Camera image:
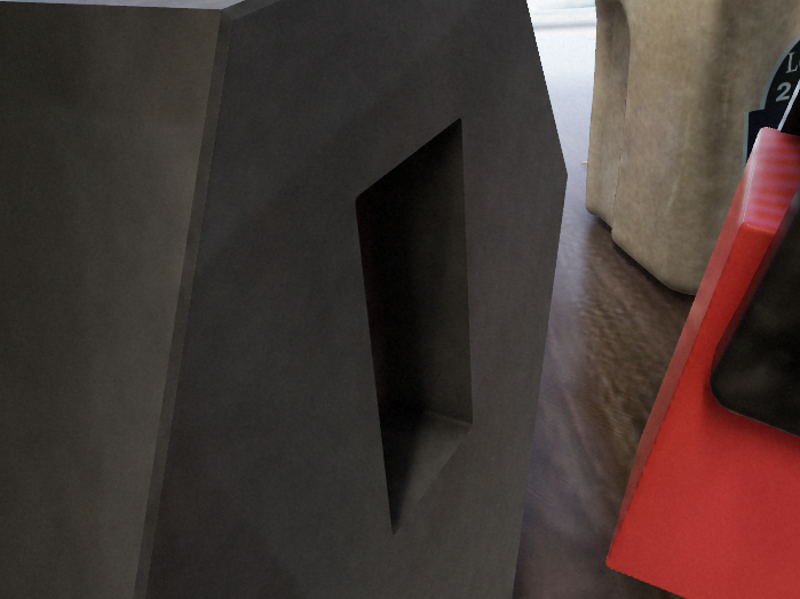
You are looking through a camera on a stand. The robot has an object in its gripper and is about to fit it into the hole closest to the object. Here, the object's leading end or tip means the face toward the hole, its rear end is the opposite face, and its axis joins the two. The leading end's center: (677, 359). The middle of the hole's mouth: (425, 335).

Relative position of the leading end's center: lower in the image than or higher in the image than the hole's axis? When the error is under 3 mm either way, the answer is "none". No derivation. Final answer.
higher
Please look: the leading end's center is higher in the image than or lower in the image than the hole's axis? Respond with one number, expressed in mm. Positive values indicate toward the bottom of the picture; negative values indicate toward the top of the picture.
-5.0
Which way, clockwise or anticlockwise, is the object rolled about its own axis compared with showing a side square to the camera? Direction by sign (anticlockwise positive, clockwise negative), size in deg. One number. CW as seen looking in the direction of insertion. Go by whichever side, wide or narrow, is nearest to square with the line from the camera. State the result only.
36
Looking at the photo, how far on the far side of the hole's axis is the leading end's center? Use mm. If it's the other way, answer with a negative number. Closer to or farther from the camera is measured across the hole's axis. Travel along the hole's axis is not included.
1.2
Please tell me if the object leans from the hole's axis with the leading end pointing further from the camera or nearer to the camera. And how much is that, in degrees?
nearer, 11°
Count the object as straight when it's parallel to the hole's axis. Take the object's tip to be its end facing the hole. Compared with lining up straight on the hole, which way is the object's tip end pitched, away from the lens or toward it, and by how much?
Toward the lens, 11°
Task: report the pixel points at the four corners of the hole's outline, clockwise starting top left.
(354, 198), (461, 115), (472, 425), (392, 538)
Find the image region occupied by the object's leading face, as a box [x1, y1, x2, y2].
[602, 122, 761, 568]
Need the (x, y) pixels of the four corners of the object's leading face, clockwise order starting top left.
(761, 122), (741, 222), (602, 568), (638, 441)
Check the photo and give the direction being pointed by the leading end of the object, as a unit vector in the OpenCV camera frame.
[-0.90, -0.31, 0.30]
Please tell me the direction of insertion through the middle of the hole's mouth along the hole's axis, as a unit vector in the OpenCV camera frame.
[-0.85, -0.20, 0.48]
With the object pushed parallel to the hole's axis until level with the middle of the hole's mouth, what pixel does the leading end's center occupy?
(435, 305)
